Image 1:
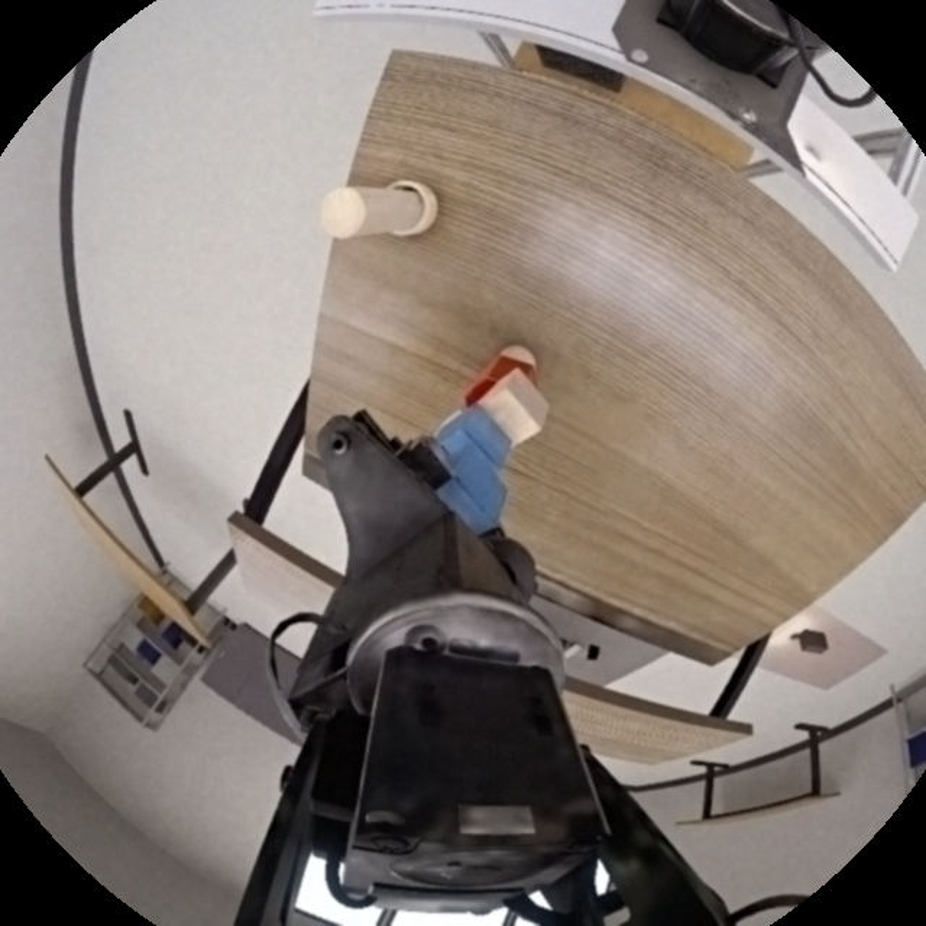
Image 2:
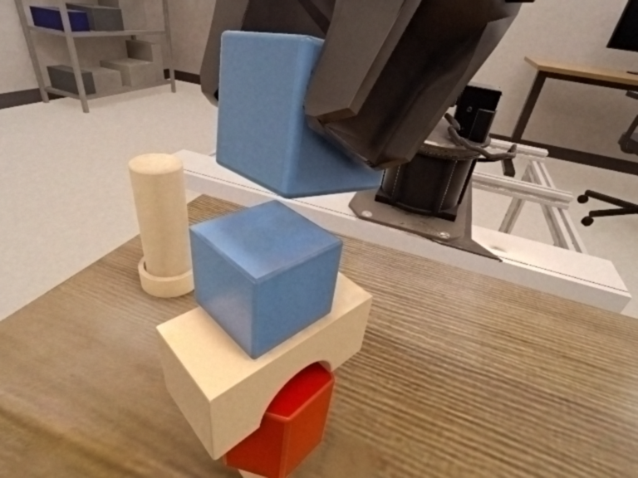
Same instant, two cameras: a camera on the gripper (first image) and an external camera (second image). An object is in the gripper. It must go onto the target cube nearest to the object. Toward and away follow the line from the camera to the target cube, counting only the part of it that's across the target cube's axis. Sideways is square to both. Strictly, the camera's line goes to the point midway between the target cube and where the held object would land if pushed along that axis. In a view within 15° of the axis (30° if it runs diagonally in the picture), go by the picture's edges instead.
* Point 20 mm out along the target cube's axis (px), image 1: [447, 486]
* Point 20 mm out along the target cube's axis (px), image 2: [270, 161]
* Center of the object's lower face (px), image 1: [464, 481]
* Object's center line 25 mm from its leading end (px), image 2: [313, 67]
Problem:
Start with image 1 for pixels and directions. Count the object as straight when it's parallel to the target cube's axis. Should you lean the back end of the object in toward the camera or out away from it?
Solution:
away
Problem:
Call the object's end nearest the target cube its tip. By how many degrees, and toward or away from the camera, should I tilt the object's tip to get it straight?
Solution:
10 degrees, toward the camera.
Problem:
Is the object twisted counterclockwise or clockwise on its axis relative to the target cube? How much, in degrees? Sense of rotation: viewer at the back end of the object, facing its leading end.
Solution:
Clockwise, 3°
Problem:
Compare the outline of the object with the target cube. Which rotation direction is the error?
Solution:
Clockwise
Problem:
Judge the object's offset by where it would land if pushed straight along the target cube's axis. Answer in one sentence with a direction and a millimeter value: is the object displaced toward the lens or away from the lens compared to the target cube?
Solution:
It is displaced 4.2 mm toward the lens.
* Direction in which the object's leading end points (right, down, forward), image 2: [-0.16, 0.91, 0.39]
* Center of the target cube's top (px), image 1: [460, 462]
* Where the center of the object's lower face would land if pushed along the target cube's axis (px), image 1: [474, 461]
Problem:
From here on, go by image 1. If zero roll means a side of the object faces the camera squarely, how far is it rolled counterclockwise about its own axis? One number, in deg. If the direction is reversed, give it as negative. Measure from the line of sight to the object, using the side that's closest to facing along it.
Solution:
-27
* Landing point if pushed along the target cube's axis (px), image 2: [293, 232]
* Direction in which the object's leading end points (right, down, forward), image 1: [0.26, -0.43, 0.86]
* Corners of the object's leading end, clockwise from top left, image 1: [420, 473], [471, 440], [510, 490], [458, 518]
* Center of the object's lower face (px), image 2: [298, 177]
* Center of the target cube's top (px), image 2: [267, 232]
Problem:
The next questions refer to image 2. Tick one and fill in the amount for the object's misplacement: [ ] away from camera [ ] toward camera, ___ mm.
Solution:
Away from camera, 1.3 mm
